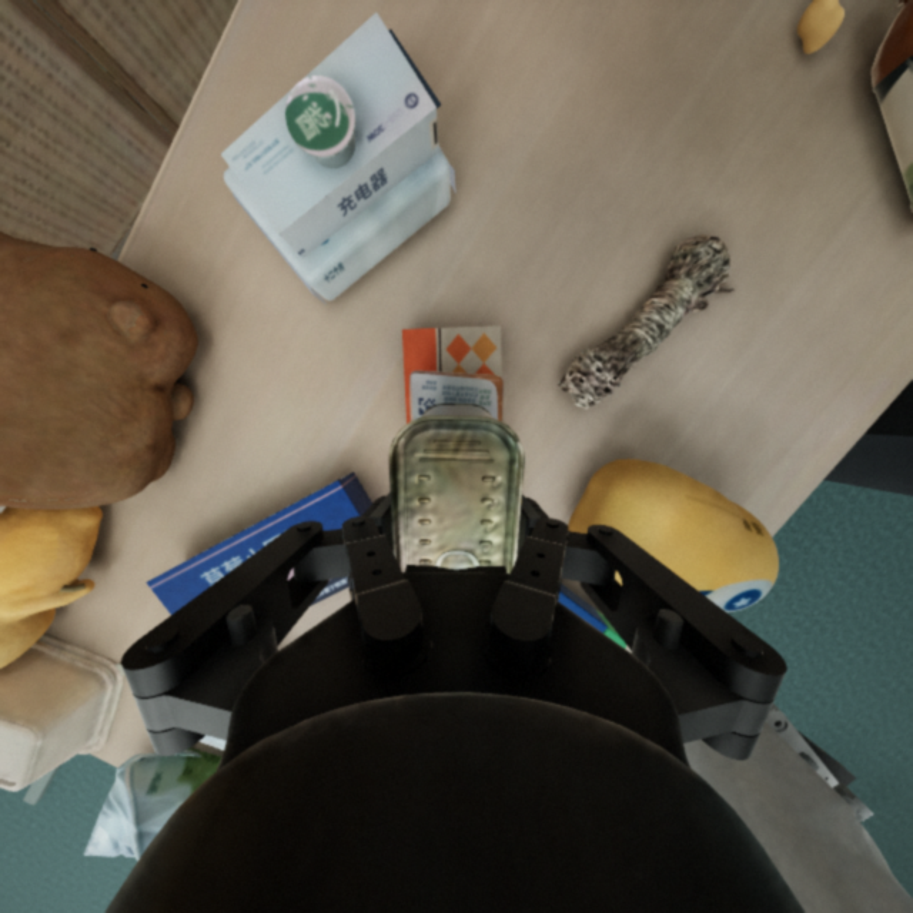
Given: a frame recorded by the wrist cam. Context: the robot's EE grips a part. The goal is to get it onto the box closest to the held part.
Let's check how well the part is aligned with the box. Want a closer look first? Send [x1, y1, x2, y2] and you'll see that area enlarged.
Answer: [230, 160, 750, 680]
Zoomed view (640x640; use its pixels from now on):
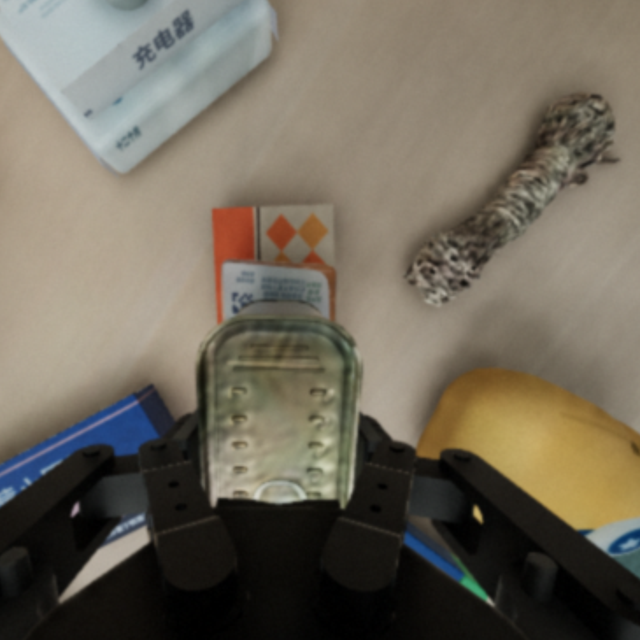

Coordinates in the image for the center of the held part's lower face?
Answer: (278, 383)

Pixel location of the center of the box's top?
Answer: (277, 367)

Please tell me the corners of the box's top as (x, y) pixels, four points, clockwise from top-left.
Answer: (208, 207), (336, 202), (339, 508), (226, 512)

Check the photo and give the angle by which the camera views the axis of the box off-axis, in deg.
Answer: 9 degrees

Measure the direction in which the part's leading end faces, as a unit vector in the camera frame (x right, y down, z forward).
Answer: [0.00, -0.27, 0.96]

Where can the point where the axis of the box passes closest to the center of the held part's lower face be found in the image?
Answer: (277, 384)

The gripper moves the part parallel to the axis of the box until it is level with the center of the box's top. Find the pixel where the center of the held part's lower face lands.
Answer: (278, 366)

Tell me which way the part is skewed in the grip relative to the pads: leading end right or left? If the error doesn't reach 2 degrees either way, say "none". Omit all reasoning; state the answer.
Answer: none

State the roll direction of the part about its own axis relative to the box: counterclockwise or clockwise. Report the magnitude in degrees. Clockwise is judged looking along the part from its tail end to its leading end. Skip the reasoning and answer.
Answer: clockwise, 3 degrees

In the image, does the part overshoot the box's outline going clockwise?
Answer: Yes.

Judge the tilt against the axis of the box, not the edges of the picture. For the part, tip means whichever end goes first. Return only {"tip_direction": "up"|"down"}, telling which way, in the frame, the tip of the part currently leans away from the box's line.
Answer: {"tip_direction": "up"}

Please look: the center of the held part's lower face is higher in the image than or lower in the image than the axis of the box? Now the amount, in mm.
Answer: higher, 1 mm
